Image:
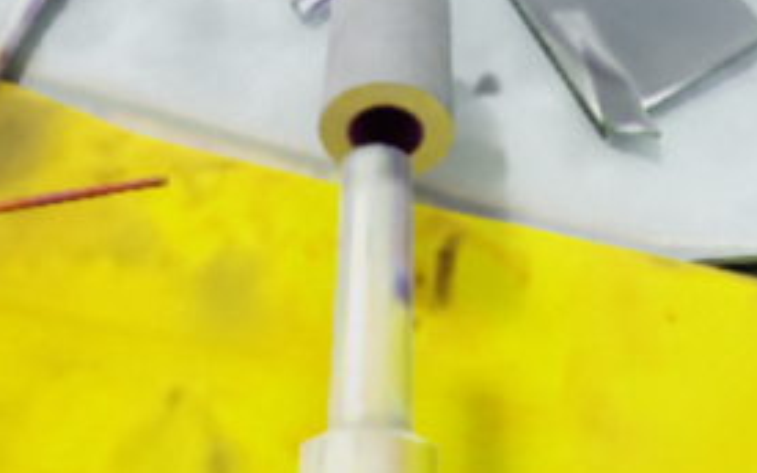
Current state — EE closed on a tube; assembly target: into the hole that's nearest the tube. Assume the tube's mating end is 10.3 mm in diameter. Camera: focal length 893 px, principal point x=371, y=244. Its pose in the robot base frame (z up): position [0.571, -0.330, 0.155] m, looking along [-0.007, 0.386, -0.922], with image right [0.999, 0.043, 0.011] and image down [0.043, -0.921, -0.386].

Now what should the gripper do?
Tilt the tube's rear end 17° nearer to the camera, pivoting on its leading end. Move the tube 1 mm to the right and 5 mm further from the camera. Then guide it straight in.
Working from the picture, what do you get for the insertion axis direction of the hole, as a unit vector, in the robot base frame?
[0.00, 0.96, -0.30]
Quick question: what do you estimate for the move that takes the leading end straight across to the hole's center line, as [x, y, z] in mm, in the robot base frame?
[1.1, -1.5, -4.7]
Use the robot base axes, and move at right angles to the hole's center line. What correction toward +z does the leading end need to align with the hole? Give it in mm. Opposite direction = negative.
-5
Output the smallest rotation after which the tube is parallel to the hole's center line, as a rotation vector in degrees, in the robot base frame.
[-17, 0, -1]
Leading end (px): x=377, y=159
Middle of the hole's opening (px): x=385, y=133
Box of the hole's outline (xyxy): [350, 106, 421, 159]
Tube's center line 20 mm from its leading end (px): x=373, y=291
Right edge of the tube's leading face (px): x=412, y=160
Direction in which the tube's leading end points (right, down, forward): [0.03, -0.92, 0.39]
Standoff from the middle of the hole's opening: 11 mm
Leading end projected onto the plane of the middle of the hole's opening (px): x=379, y=109
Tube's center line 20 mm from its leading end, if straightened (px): x=372, y=269
